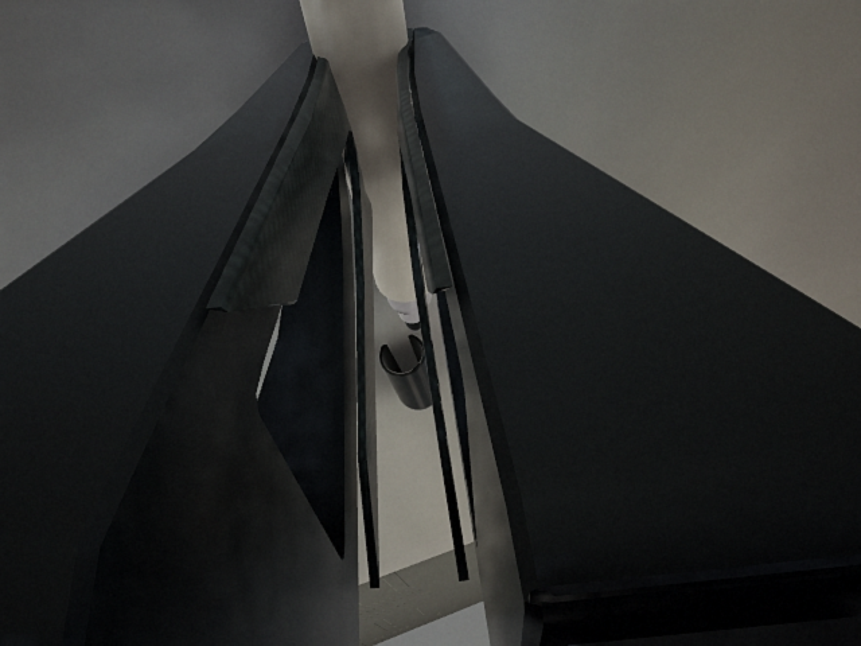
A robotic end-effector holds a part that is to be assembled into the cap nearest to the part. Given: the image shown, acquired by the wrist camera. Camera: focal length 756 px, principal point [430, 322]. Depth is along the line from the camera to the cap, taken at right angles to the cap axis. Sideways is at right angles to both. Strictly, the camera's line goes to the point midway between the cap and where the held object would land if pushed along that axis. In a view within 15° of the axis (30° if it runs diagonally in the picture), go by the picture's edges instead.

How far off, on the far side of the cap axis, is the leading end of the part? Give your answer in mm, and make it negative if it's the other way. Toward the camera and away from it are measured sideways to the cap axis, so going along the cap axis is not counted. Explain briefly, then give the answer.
Leading end at [416, 328], cap at [401, 353]
Gap along the axis ≈ 15.1 mm
Pushed straight in, it lands at [429, 360]
Its miss has a component of 17.2 px to the near side
Scale that way ≈ 4.08 px/mm
Offset = 17.2 / 4.08 = 4.2 mm
Answer: -4.2
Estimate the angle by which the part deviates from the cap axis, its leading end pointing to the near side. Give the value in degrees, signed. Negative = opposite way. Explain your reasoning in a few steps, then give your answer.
Leading end at [416, 328]
50 mm back along its center line: [384, 167]
If it were straight, that would be at [350, 169]
The difference has a component of 10.5 px to the near side
At about 5.42 px/mm, that's 10.5 / 5.42 = 1.9 mm
Its tail end leans asin(1.9 / 50) = 2° that way, so its leading end points to the far side
Answer: -2
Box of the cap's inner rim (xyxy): [382, 335, 421, 372]
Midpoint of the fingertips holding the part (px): [368, 83]
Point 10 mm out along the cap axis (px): [392, 333]
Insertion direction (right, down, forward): [0.17, 0.46, 0.87]
